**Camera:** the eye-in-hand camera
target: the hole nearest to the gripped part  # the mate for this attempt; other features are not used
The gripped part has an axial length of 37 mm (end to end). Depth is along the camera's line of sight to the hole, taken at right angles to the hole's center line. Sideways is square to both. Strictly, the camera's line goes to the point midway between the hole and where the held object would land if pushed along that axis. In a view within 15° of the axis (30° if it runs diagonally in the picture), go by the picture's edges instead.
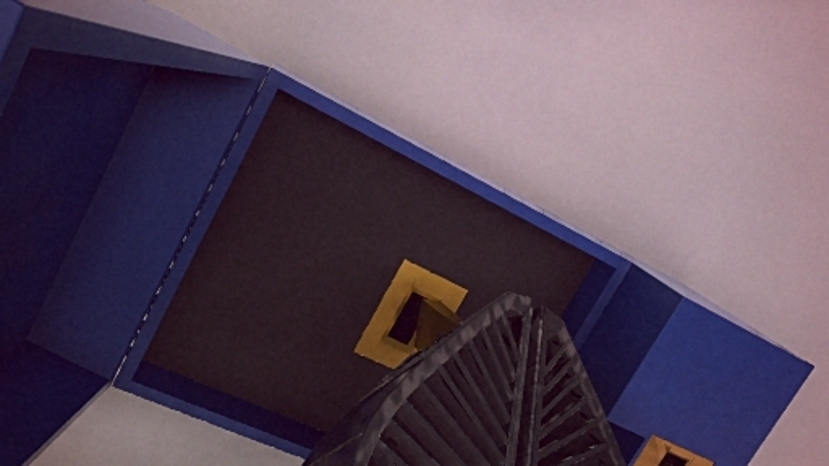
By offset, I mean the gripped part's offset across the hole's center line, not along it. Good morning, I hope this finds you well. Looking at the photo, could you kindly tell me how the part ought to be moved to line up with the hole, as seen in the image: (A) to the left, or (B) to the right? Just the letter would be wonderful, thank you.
A
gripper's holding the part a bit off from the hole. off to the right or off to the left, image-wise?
to the right
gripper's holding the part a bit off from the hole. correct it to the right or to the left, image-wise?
to the left
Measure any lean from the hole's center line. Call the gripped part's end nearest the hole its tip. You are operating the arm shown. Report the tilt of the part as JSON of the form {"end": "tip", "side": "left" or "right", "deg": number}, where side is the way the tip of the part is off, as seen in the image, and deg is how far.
{"end": "tip", "side": "left", "deg": 7}
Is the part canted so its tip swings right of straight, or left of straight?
Left
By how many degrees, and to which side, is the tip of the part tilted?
7° to the left
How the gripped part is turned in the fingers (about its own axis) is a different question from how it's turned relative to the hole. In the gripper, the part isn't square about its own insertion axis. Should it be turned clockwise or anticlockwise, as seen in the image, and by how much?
clockwise, 18°
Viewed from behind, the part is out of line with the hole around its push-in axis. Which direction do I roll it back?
Clockwise
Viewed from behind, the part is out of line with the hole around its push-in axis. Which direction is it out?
Counterclockwise
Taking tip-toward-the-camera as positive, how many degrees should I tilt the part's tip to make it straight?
5 degrees
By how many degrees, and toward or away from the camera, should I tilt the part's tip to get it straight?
5 degrees, toward the camera.
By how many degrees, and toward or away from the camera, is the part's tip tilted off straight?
5 degrees, away from the camera.
